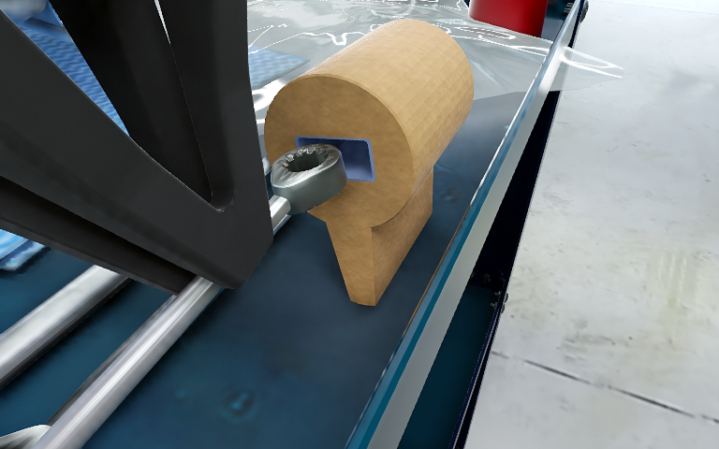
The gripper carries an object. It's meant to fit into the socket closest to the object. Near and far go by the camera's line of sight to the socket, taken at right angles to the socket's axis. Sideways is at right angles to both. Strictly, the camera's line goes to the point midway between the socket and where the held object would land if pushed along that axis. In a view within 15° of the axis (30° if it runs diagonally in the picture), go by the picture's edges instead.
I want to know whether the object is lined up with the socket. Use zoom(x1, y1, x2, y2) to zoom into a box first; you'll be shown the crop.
zoom(120, 60, 400, 340)
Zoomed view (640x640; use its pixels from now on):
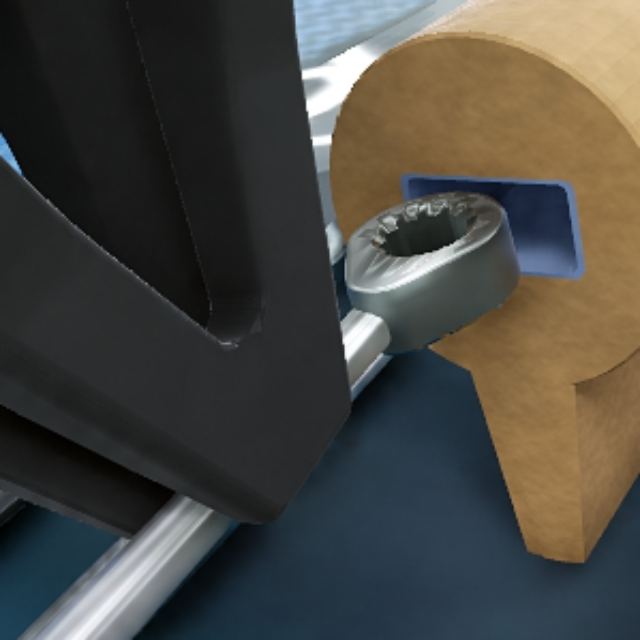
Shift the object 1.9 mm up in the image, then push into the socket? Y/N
No. That move goes the wrong way. Tilt the object's back end 3° up in the image and 2° closer to the camera, pivoting on its leading end. Move the object 1.9 mm down in the image. Then slide it straight in.
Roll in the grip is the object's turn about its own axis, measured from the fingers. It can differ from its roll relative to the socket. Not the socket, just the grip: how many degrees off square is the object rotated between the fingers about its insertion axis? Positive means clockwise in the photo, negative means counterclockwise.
8°
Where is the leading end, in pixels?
x=470, y=221
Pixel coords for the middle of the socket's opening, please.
x=491, y=226
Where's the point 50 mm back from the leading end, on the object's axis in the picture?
x=188, y=535
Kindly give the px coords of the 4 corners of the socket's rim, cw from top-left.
x=405, y=177, x=565, y=185, x=579, y=275, x=424, y=262
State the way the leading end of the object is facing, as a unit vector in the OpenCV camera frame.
[0.40, -0.59, 0.70]
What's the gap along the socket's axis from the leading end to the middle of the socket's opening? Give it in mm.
1.2 mm
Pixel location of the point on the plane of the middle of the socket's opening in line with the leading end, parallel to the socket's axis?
x=475, y=216
